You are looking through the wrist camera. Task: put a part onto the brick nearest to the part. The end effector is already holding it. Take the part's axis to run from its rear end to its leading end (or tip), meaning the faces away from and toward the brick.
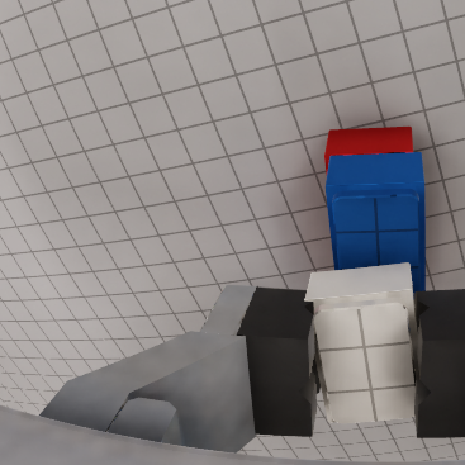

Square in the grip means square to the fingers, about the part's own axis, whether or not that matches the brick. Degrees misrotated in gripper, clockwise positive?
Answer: -8°
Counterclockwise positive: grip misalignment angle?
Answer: +8°
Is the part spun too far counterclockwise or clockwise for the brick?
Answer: Counterclockwise
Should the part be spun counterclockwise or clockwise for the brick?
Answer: Clockwise
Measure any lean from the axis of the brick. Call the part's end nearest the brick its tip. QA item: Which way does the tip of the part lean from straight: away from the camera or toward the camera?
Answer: The tip leans 16° away from the camera.
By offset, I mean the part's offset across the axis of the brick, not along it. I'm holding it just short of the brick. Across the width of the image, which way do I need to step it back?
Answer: To the right.
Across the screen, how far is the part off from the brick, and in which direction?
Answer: 1.9 mm to the left
